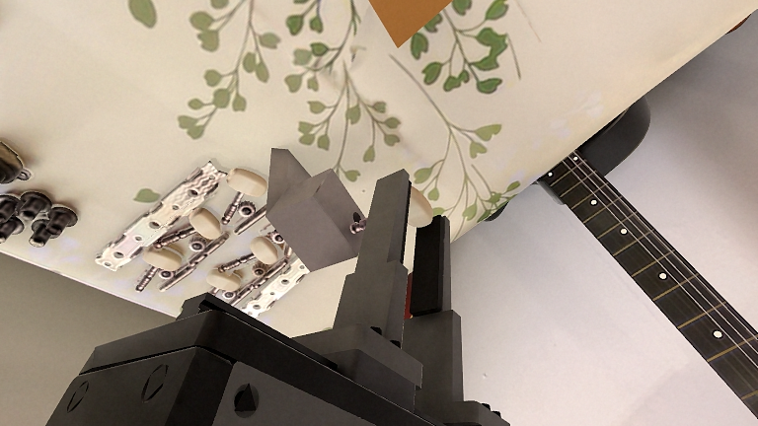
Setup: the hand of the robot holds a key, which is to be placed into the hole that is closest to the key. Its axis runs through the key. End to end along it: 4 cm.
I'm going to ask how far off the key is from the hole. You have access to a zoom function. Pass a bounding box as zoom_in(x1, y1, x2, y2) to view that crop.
zoom_in(290, 180, 390, 280)
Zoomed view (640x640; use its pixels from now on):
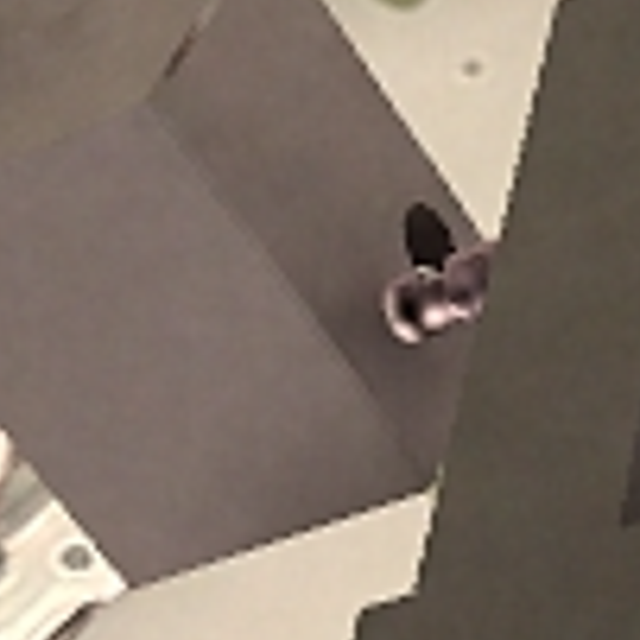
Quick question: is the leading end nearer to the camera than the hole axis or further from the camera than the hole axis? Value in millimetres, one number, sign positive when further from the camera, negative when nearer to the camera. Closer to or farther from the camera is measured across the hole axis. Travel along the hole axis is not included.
-7.8
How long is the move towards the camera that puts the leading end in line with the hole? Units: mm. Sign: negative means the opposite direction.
-7.8
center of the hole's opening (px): (431, 248)
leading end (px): (405, 310)
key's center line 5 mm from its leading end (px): (459, 290)
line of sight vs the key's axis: 55.0 degrees
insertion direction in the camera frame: [-0.84, 0.32, 0.44]
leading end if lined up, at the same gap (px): (437, 245)
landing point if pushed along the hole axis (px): (399, 312)
